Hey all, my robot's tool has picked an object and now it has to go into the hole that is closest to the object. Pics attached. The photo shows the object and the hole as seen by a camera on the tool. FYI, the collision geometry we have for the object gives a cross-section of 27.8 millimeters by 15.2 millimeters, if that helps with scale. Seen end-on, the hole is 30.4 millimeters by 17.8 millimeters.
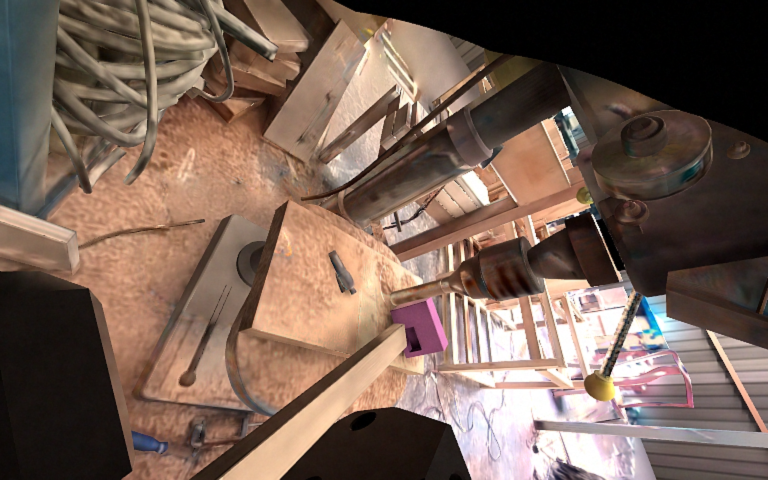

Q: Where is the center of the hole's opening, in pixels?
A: [411, 339]
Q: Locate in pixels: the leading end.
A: [400, 334]
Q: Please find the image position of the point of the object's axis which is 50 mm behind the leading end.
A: [382, 350]
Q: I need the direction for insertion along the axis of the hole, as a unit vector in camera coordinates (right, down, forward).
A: [0.42, -0.03, 0.91]
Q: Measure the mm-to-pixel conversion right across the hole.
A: 0.7
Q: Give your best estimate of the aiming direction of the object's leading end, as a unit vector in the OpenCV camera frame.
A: [0.43, -0.04, 0.90]
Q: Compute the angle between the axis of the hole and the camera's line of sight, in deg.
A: 28.5°
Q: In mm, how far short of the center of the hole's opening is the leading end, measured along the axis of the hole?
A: Unclear at this size: probably 5 to 45 mm. A closer look would help.
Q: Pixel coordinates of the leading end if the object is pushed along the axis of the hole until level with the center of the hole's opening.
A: [405, 329]
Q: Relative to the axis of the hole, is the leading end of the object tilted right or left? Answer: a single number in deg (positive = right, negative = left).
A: 0.9
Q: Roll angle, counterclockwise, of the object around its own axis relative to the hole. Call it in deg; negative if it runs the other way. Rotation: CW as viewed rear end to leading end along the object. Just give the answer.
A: -13.2
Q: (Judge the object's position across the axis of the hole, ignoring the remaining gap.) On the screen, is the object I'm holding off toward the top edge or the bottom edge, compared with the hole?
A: top
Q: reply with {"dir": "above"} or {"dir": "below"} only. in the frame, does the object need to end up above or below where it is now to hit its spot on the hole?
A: {"dir": "below"}
